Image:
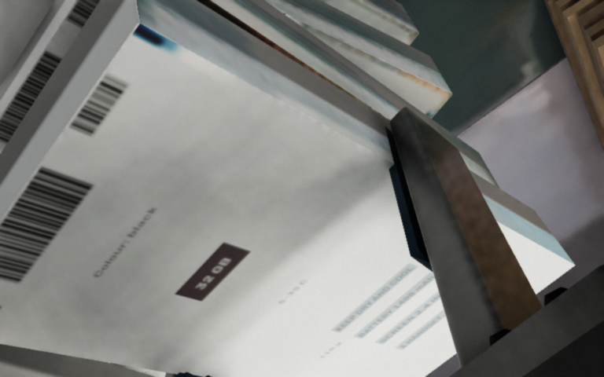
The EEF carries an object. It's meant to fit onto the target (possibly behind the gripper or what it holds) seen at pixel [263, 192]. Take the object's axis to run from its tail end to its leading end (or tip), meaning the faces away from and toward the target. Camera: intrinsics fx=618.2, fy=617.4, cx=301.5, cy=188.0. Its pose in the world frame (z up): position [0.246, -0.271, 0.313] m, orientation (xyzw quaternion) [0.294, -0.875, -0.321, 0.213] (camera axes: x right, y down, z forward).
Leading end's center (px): (285, 226)
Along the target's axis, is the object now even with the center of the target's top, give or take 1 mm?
No
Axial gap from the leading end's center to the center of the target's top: 20 mm
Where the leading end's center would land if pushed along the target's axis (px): (274, 178)
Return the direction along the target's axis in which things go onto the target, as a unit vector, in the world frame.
[0.00, 0.00, -1.00]
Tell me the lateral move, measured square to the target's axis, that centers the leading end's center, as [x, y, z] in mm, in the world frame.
[-0.8, 6.5, 0.0]
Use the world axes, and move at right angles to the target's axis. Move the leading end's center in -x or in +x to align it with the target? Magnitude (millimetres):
-x, 1 mm
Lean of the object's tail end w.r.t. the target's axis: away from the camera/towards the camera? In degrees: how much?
Away, 1°
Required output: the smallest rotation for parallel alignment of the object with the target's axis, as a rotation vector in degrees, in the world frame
[-3, 4, 0]
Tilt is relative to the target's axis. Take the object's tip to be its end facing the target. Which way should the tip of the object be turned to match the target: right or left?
Right
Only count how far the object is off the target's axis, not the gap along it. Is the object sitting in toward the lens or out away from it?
in
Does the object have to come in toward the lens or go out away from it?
out
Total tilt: 5°
